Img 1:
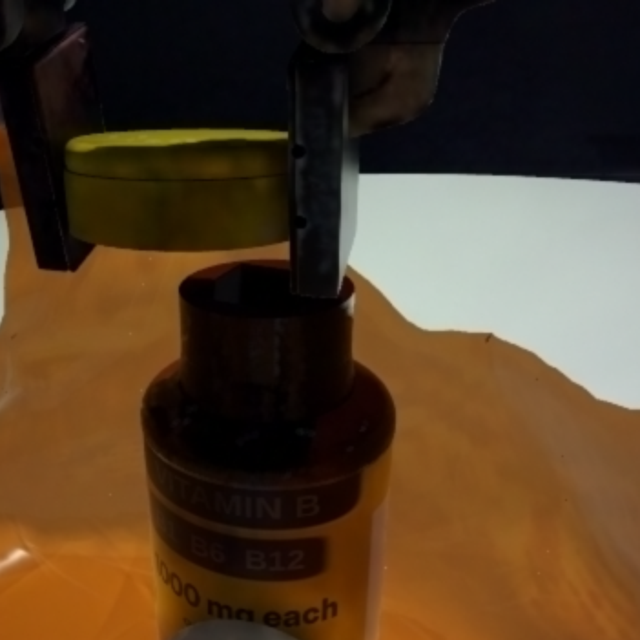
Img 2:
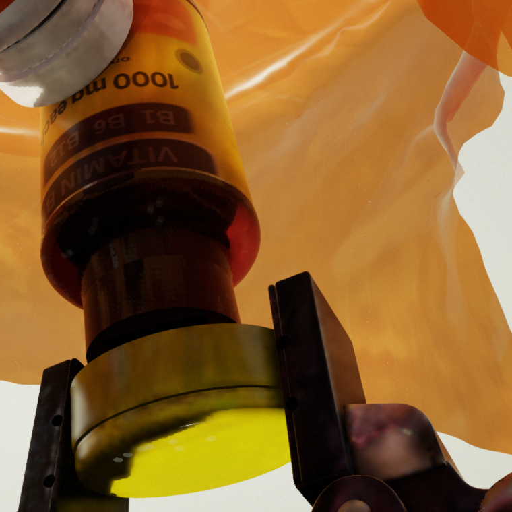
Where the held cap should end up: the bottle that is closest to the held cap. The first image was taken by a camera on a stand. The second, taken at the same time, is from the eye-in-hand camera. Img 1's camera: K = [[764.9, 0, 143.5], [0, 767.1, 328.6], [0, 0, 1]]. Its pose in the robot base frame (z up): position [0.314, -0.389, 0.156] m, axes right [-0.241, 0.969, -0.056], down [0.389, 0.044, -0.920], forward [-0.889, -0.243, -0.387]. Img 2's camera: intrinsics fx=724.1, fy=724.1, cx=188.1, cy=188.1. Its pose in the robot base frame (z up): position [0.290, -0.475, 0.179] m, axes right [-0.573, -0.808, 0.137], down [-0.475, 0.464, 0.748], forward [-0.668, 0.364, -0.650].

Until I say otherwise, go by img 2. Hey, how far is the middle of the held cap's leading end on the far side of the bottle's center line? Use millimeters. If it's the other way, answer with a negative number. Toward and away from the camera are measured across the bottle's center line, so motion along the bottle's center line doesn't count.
-17
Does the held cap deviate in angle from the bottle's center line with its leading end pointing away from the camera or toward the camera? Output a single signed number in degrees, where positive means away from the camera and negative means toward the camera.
-5
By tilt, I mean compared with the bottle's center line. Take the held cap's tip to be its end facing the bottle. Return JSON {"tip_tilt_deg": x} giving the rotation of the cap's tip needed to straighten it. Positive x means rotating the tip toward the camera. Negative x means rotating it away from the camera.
{"tip_tilt_deg": -5}
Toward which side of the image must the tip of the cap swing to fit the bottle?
Right
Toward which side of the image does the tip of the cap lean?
Left
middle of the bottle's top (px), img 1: x=265, y=285
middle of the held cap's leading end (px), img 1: x=187, y=226
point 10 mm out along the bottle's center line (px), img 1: x=265, y=233
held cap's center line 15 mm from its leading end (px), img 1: x=187, y=134
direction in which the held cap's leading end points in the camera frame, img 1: [0.02, 0.95, 0.31]
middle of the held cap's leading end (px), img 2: x=185, y=377
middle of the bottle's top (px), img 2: x=165, y=351
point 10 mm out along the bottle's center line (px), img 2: x=171, y=396
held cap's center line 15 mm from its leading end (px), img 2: x=201, y=464
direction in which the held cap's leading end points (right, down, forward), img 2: [-0.17, -0.79, 0.58]
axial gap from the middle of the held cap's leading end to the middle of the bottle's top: 15 mm
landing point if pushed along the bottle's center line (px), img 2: x=175, y=304
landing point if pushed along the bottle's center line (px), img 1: x=189, y=308
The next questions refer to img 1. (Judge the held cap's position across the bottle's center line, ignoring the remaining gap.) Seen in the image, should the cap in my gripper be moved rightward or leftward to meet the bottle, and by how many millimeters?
Rightward, 14 mm
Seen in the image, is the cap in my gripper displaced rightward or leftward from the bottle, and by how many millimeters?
Leftward, 14 mm
